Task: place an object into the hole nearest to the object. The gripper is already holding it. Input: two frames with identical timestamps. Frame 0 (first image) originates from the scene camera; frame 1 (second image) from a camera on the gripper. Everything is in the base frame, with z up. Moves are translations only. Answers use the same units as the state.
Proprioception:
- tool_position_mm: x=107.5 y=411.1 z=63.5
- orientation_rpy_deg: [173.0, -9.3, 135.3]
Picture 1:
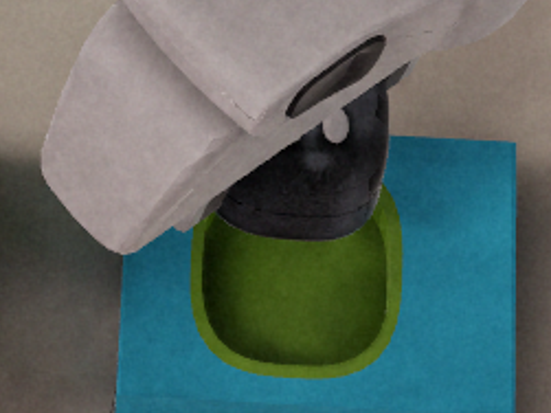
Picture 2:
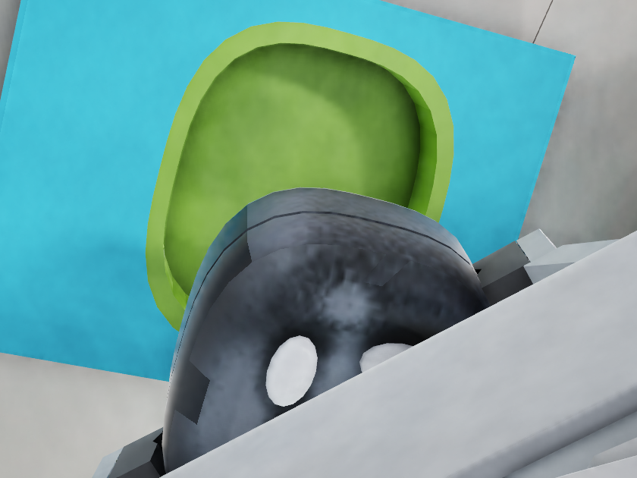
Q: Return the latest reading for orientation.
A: [173.0, -9.3, 135.3]
